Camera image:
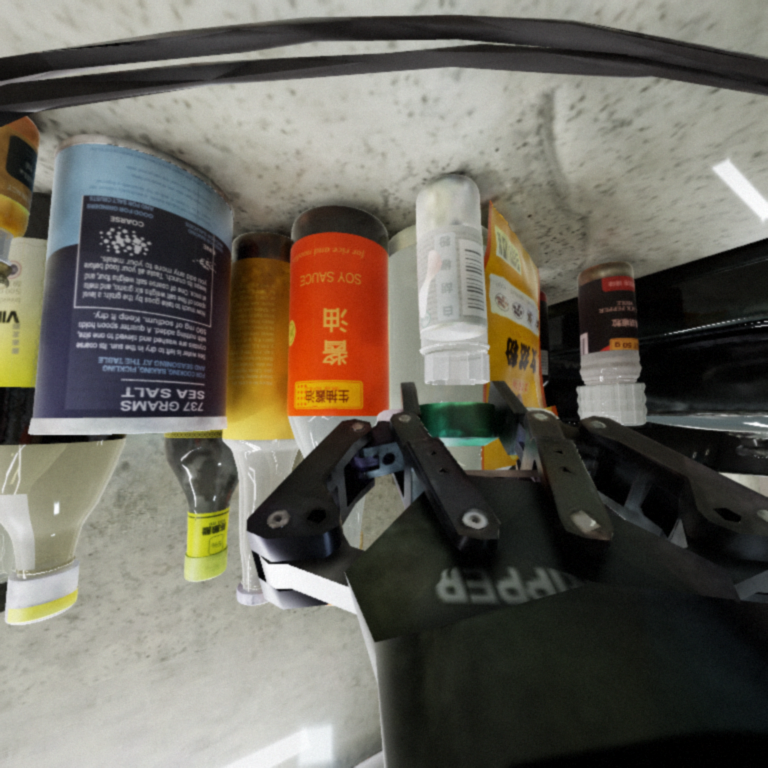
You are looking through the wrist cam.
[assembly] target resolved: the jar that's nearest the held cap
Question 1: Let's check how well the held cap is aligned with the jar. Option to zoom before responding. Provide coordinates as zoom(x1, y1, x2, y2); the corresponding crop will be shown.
zoom(360, 330, 520, 490)
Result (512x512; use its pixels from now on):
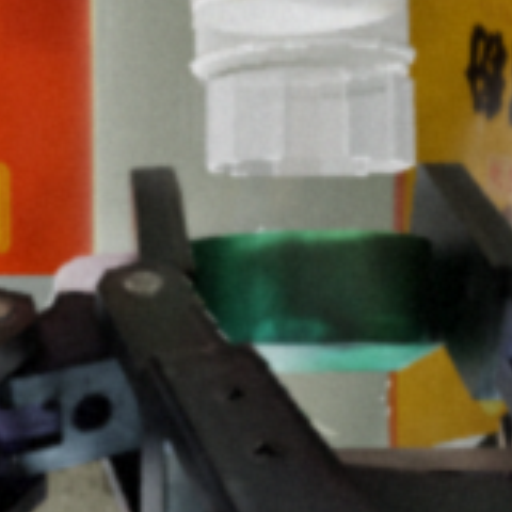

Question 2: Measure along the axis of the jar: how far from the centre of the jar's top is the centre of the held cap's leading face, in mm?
13.7 mm

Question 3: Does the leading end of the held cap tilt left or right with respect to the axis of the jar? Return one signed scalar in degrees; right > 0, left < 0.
-1.2

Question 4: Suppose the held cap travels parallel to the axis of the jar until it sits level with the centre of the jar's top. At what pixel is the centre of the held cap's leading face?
(295, 158)

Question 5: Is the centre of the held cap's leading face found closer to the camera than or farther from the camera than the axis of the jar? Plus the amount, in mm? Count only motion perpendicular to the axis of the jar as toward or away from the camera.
Hard to tell from this view: probably between 35.0 mm closer and 10.0 mm closer. I'd look again from closer, or from another side.

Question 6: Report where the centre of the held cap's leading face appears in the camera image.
(297, 244)

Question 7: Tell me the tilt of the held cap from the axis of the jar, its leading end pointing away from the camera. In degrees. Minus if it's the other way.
4.4

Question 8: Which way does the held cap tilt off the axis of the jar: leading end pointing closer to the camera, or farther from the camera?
Farther

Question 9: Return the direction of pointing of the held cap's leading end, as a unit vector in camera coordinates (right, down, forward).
[0.00, -0.98, 0.17]

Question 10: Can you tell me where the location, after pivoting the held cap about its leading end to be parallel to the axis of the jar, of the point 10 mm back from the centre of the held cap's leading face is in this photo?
(298, 307)

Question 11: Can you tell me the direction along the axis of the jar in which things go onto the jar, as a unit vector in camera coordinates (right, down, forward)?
[0.00, -1.00, 0.09]

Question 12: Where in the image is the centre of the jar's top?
(306, 168)

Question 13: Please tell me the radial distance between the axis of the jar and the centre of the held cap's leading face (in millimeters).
16.7
